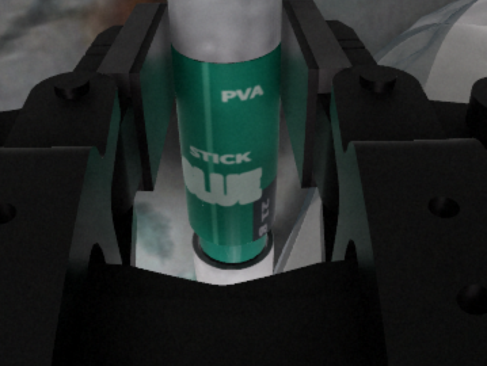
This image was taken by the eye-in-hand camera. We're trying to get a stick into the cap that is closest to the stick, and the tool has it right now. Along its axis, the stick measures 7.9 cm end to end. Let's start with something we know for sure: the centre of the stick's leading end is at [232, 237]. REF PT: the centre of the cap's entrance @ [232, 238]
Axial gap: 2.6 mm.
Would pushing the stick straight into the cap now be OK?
No. Move the stick 1.9 mm away from the viewer. Then guide it straight in.

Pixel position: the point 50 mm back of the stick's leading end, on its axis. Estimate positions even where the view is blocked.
[228, 94]

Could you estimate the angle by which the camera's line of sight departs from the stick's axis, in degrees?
41°

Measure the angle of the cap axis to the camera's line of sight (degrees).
41°

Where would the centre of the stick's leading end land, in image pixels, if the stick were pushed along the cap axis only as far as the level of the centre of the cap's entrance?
[233, 243]

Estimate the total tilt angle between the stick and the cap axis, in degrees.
1°

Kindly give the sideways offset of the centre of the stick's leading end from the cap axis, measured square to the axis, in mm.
1.9 mm
